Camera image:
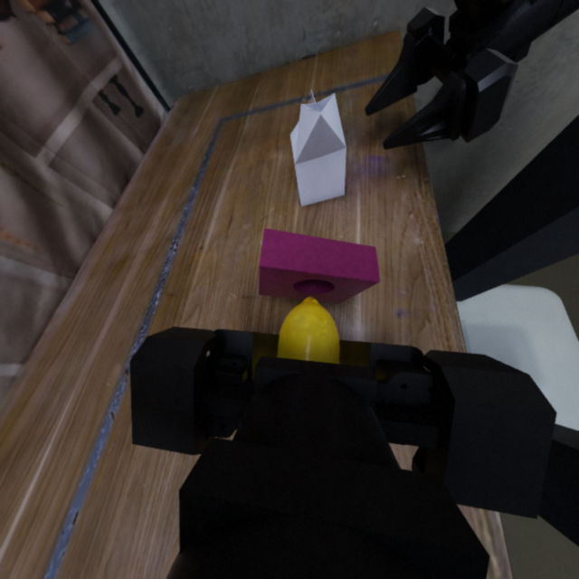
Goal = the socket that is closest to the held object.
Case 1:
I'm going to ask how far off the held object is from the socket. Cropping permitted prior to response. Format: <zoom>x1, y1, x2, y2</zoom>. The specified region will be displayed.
<zoom>240, 230, 370, 360</zoom>
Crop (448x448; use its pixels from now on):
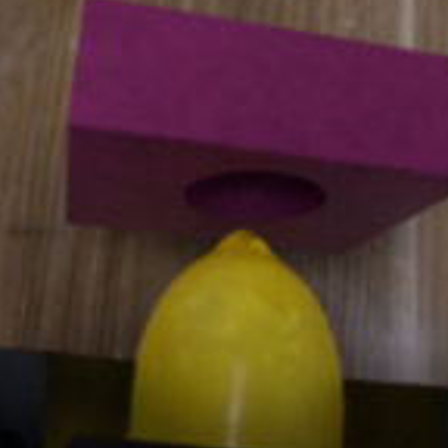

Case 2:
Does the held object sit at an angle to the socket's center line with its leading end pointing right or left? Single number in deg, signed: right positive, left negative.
1.4

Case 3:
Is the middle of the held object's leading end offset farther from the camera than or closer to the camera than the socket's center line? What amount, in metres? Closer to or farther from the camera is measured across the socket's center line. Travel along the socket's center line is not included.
Can't tell exactly from this view: somewhere between 0.0070 m closer and 0.0060 m farther. I'd look again from closer, or from another side.

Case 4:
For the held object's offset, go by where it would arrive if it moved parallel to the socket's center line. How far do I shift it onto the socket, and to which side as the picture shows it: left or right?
2.9 mm to the right

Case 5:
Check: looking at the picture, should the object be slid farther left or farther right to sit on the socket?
Farther right
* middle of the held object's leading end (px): (243, 229)
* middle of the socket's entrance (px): (253, 198)
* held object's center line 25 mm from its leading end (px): (239, 312)
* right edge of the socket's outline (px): (326, 200)
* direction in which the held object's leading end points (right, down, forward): [0.08, -0.95, 0.31]
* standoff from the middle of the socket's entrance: 0.0116 m
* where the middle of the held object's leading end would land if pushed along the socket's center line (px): (244, 194)
